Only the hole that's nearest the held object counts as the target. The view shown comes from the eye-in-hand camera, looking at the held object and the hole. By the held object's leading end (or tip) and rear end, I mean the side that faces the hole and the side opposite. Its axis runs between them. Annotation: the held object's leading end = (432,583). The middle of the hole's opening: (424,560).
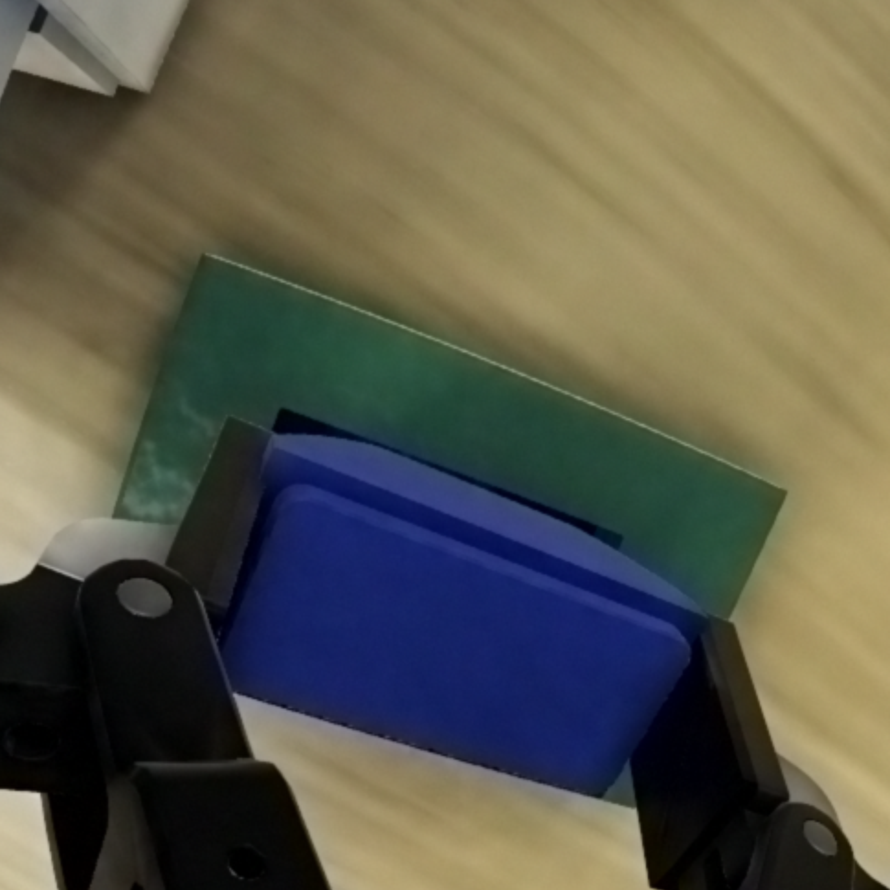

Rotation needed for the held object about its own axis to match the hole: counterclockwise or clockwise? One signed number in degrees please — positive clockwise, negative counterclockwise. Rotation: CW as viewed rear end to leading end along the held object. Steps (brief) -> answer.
Across its leading end, its midline runs from (388,673) to (480,487)
Matched to the hole, that would run from (392,674) to (475,485)
So it's rolled about 3° clockwise
Final answer: -3

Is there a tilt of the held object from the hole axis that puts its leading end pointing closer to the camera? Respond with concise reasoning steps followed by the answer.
Leading end at (432,583)
20 mm back along its center line: (458,649)
If it were straight, that would be at (450,631)
The difference has a component of 20.3 px farther from the camera
At about 7.2 px/mm, that's 20.3 / 7.2 = 2.8 mm
Its rear end leans asin(2.8 / 20) = 8° that way, so its leading end points closer to the camera
Final answer: Yes

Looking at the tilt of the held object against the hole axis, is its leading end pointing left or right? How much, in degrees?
Left, 1 degree

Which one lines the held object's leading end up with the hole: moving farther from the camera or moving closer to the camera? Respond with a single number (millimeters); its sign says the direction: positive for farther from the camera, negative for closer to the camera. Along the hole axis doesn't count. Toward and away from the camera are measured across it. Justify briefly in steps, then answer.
Leading end at (432,583), hole at (424,560)
Gap along the axis ≈ 25.7 mm
Pushed straight in, it lands at (415,538)
Its miss has a component of 23.9 px closer to the camera
Scale that way ≈ 5.55 px/mm
Offset = 23.9 / 5.55 = 4.3 mm
Final answer: 4.3
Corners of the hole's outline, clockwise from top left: (280,406), (624,536), (552,696), (217,586)
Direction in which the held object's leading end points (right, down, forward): [-0.24, -0.43, 0.87]
